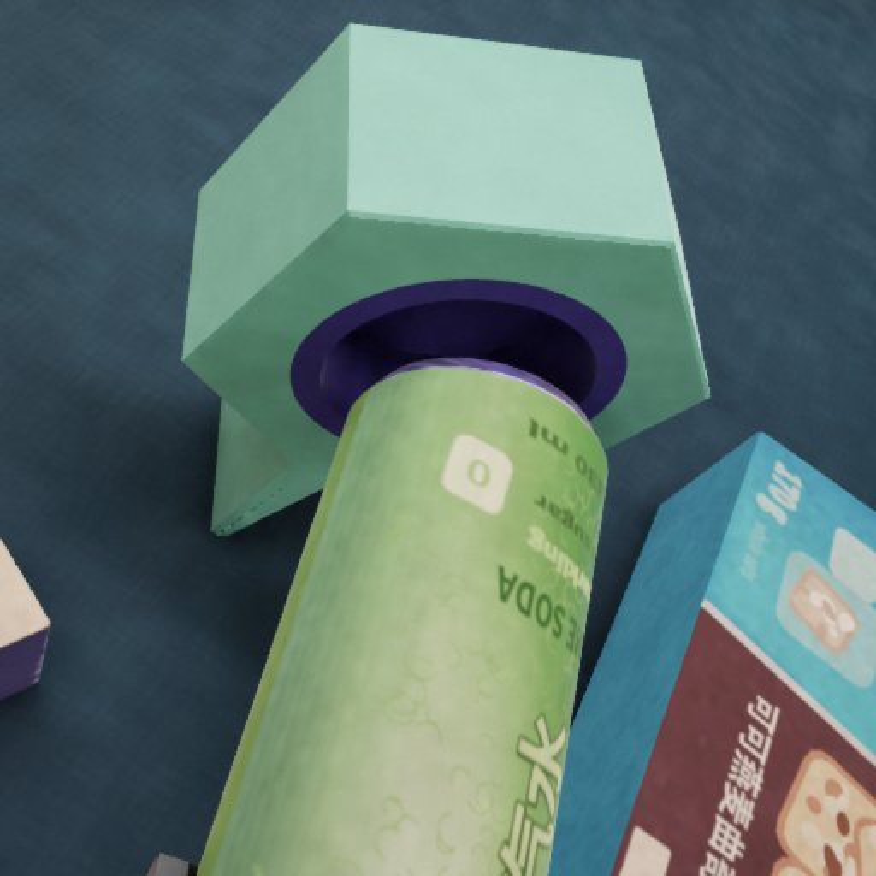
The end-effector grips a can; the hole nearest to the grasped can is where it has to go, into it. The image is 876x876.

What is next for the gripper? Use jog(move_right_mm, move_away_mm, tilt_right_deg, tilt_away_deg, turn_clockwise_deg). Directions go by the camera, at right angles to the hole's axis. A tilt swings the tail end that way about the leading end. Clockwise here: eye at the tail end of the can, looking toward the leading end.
jog(-4.4, -3.4, 14, 6, 0)
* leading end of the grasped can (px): [481, 428]
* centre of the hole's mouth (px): [458, 382]
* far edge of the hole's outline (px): [463, 446]
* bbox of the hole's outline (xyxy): [320, 300, 597, 447]
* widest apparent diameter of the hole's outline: 277 px
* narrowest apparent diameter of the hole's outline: 146 px
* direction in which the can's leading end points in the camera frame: [0.22, -0.81, 0.54]
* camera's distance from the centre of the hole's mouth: 22.0 cm
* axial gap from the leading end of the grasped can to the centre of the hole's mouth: 10.0 mm
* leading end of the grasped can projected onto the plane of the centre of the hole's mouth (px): [478, 389]
